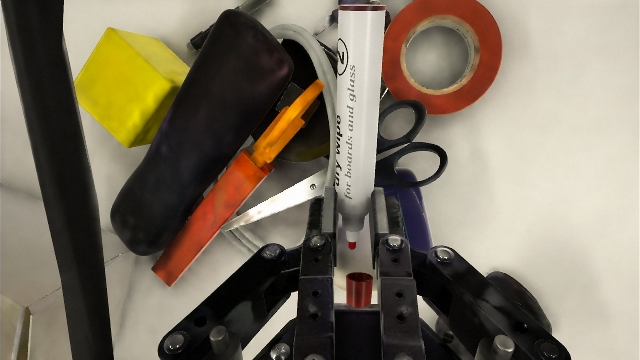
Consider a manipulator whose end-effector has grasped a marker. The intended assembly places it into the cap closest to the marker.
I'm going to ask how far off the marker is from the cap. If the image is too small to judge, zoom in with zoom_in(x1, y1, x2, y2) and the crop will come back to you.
zoom_in(280, 190, 410, 320)
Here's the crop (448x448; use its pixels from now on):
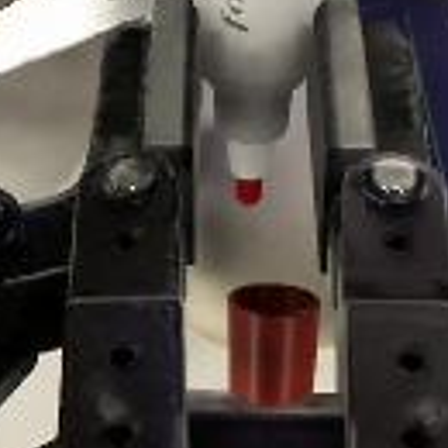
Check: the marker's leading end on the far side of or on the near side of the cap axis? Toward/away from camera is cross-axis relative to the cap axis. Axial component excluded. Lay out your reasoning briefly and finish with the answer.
Leading end at (248, 202), cap at (274, 298)
Gap along the axis ≈ 16.5 mm
Pushed straight in, it lands at (244, 305)
Its miss has a component of 8.7 px to the near side
Scale that way ≈ 2.25 px/mm
Offset = 8.7 / 2.25 = 3.9 mm
Final answer: Near side
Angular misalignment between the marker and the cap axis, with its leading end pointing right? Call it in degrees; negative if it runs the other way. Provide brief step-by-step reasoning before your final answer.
Leading end at (248, 202)
30 mm back along its center line: (255, 31)
If it were straight, that would be at (254, 10)
The difference has a component of 1.8 px right
At about 6.75 px/mm, that's 1.8 / 6.75 = 0.3 mm
Its back end leans asin(0.3 / 30) = 1° that way, so its leading end points left
Final answer: -1
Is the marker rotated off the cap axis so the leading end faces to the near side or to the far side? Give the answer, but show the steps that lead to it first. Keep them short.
If it were straight, the marker would be seen about 74° from end-on
It's seen about 55° from end-on
Its back end leans 74 - 55 = 19° to the near side, so its leading end points to the far side
Final answer: Far side
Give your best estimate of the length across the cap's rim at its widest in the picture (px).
79
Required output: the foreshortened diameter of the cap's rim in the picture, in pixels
28
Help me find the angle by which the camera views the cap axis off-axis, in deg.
70
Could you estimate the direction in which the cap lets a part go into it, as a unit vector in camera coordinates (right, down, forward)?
[-0.03, 0.99, 0.11]
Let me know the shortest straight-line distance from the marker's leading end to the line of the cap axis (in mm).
6.1
